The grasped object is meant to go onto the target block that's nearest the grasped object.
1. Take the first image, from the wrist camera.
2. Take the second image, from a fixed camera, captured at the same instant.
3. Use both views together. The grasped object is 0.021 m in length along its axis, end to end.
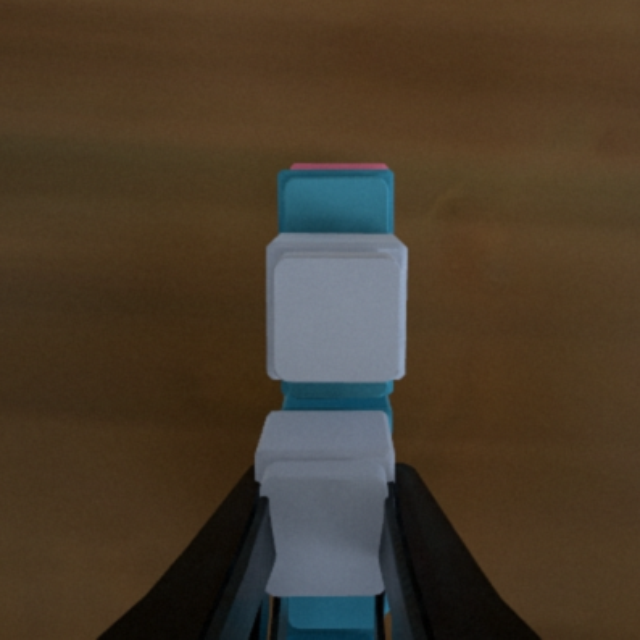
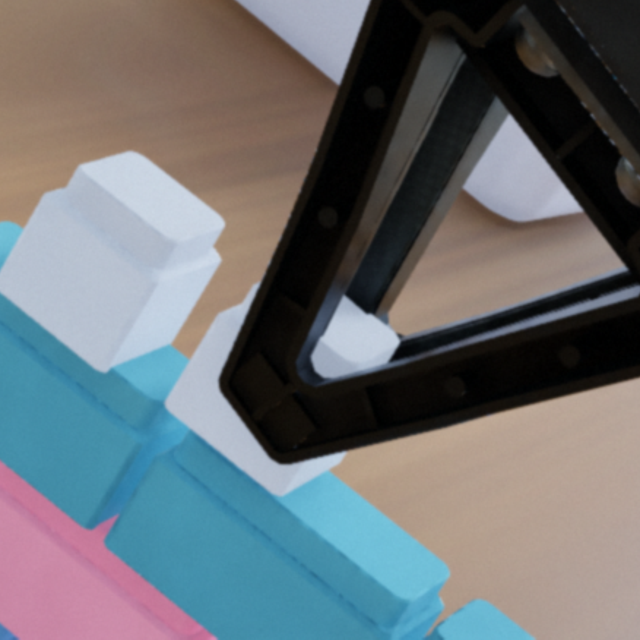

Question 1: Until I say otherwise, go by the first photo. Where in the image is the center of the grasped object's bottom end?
(327, 467)

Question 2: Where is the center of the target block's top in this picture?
(336, 530)

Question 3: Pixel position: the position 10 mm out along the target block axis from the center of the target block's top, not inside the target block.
(336, 566)

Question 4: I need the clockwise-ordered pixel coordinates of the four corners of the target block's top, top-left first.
(285, 426), (388, 426), (385, 630), (286, 630)

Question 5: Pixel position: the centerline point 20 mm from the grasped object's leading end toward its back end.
(324, 535)

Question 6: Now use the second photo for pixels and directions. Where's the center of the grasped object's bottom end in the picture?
(251, 435)

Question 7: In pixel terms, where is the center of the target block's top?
(321, 499)

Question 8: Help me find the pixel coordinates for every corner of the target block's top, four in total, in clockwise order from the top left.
(183, 427), (242, 400), (457, 571), (405, 605)

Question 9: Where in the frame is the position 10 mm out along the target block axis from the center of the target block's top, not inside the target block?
(359, 441)

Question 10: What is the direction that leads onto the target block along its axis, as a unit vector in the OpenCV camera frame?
[-0.48, 0.79, 0.39]

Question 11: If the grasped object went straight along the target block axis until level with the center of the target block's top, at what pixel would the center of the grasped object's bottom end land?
(245, 445)

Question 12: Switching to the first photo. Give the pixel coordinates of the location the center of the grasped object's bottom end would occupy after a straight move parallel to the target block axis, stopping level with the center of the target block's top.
(327, 462)

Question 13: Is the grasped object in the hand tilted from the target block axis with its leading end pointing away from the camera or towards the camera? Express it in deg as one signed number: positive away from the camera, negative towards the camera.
-0.1

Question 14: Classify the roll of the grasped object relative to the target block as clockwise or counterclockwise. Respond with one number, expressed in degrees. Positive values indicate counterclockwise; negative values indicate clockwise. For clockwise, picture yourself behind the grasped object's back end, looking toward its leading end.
0.5

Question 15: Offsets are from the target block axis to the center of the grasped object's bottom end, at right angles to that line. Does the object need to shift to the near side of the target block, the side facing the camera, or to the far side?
far

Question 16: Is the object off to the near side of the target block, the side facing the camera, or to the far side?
near

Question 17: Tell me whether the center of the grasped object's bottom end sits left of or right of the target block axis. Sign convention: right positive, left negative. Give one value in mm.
-2

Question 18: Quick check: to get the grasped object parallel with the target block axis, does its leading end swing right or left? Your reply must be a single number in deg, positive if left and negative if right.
0.5
